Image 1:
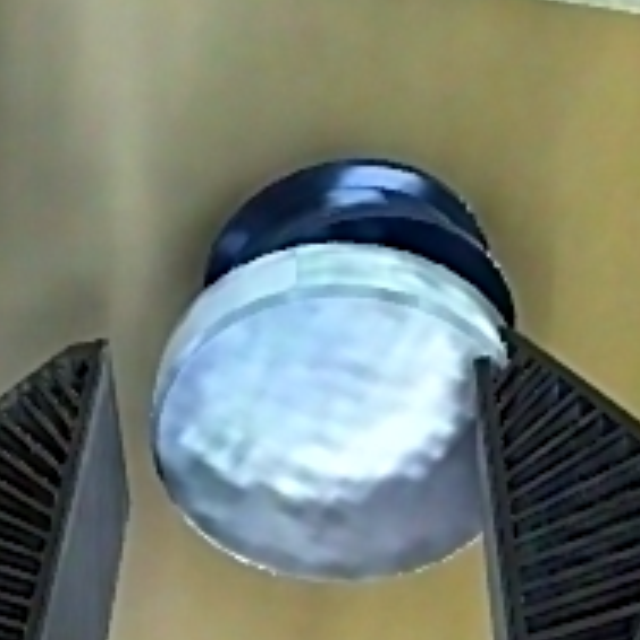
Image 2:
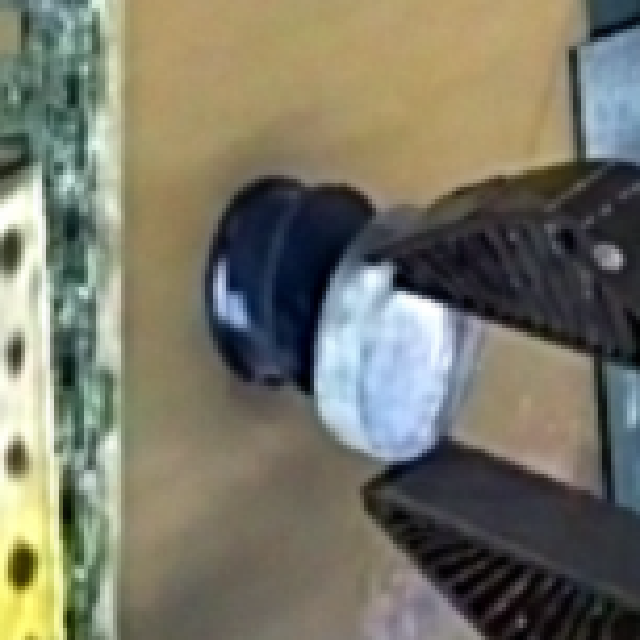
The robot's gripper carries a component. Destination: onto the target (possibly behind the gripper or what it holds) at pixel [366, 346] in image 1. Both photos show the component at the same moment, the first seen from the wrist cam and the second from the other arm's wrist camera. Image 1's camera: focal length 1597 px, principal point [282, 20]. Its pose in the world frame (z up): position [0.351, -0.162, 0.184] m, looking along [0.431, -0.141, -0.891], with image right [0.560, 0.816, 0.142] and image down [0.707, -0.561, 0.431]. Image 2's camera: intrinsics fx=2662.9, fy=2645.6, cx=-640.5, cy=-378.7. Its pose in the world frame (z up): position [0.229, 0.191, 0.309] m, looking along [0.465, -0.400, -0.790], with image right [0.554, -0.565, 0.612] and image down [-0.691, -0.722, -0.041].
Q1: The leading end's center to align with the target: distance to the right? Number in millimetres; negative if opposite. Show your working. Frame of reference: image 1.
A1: Leading end at [340, 395], target at [366, 346]
Gap along the axis ≈ 9.1 mm
Pushed straight on, it lands at [328, 351]
Its miss has a component of 37.2 px to the left
Scale that way ≈ 7.64 px/mm
Offset = 37.2 / 7.64 = 4.9 mm
=> +4.9
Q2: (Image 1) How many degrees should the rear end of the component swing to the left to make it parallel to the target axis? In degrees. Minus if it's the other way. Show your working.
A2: Leading end at [340, 395]
10 mm back along its center line: [341, 449]
If it were straight, that would be at [355, 448]
The difference has a component of 13.4 px to the left
At about 8.33 px/mm, that's 13.4 / 8.33 = 1.6 mm
Its rear end leans asin(1.6 / 10) = 9° that way, so its leading end points to the right
=> -9
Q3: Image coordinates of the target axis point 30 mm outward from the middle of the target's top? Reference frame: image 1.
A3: [415, 506]
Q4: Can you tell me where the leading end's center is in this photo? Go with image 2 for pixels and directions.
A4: [382, 324]
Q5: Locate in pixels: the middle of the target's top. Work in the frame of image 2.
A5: [334, 291]
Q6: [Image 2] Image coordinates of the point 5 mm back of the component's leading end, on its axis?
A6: [407, 333]
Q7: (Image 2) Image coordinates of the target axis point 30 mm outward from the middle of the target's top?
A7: [484, 317]
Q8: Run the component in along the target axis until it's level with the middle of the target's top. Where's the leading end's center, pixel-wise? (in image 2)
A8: [338, 316]
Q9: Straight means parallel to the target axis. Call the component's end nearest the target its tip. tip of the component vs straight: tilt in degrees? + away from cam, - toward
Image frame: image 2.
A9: -4°
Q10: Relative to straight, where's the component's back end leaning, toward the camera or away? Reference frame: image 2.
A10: It's leaning away from the camera.
